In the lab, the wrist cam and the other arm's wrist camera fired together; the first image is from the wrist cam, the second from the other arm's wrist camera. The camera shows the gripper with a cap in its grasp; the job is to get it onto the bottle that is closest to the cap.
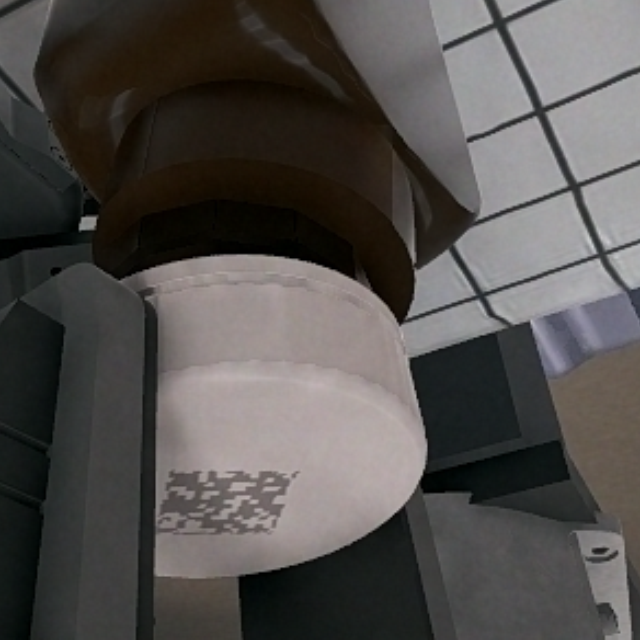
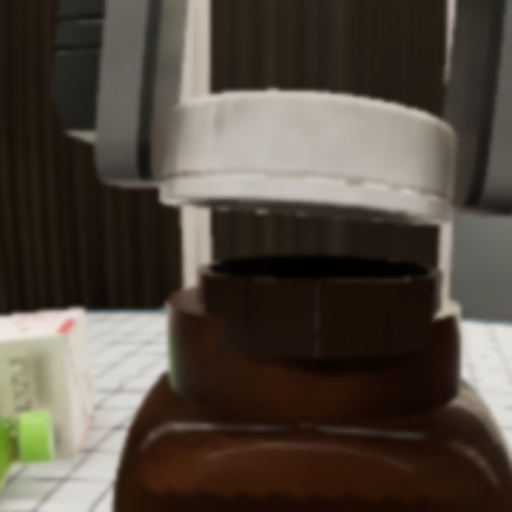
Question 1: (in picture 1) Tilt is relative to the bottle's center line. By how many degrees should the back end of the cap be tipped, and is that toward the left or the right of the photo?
6°, toward the left.
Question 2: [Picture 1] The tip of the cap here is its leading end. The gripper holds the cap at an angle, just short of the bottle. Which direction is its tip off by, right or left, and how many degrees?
Left, 6 degrees
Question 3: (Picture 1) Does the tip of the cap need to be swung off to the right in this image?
Yes.
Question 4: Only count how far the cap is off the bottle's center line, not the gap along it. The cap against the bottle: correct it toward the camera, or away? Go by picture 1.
away
